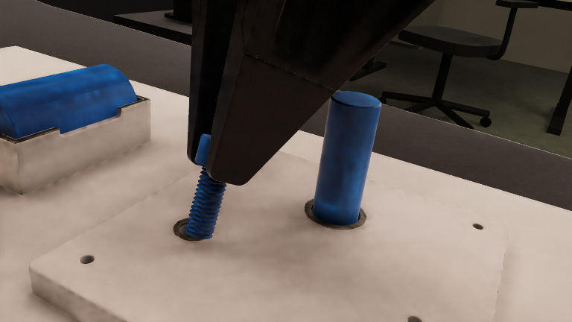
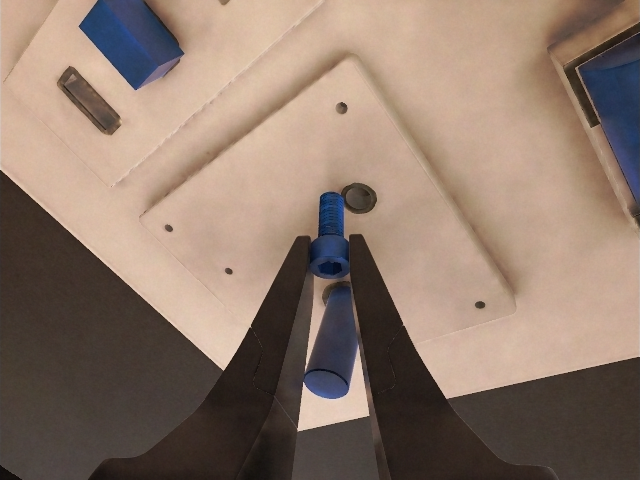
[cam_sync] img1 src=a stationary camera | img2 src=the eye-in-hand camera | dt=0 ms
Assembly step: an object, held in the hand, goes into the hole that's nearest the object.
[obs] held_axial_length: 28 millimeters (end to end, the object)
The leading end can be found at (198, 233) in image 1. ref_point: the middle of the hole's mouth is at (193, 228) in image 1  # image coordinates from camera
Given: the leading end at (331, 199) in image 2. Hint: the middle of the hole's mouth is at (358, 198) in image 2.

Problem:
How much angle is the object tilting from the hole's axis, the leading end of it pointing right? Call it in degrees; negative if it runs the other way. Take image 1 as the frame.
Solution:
-12
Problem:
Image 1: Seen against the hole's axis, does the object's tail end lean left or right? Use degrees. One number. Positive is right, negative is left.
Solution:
12
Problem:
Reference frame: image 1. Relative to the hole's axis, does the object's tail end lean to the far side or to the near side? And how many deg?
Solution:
far side, 16°
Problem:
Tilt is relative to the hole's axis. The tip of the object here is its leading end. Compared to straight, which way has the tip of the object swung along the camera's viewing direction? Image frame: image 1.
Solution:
Toward the camera
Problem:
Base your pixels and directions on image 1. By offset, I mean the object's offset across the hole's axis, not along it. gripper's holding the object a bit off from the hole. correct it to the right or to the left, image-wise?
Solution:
to the left
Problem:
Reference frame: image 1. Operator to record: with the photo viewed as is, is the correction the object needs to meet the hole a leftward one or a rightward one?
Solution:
Leftward
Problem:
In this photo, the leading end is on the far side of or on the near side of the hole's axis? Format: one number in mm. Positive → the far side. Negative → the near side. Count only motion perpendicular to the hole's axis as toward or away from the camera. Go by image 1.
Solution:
-8.5
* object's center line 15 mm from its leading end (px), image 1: (211, 184)
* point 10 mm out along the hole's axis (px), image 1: (194, 200)
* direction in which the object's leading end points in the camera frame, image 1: [-0.27, 0.95, 0.13]
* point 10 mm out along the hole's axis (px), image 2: (353, 214)
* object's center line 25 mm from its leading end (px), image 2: (330, 259)
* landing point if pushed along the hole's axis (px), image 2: (334, 193)
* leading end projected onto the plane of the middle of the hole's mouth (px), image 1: (197, 245)
